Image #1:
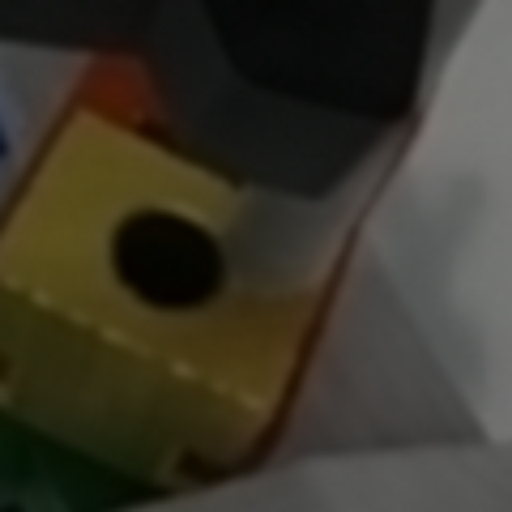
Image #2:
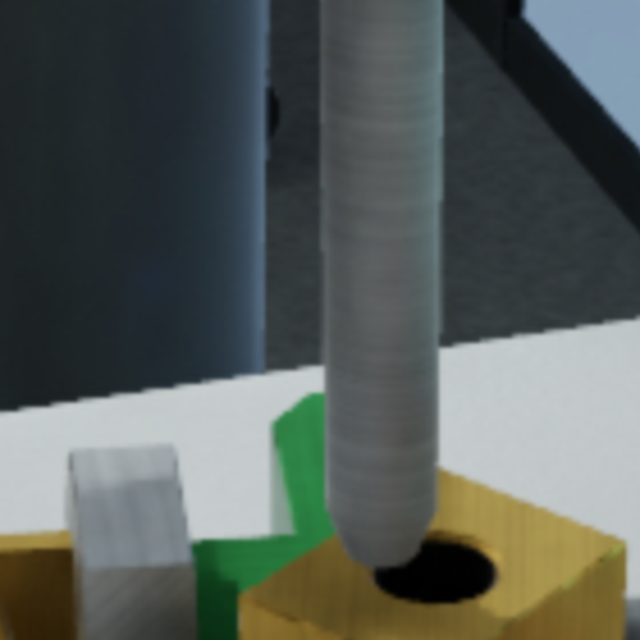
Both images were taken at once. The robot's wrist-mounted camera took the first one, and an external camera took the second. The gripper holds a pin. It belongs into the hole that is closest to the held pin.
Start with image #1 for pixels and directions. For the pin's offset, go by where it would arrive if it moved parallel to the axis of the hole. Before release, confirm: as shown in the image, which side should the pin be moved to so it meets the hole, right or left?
Left
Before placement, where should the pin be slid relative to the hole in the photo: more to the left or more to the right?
It should be slid more to the left.
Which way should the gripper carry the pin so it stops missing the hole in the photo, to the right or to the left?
It should carry it to the left.
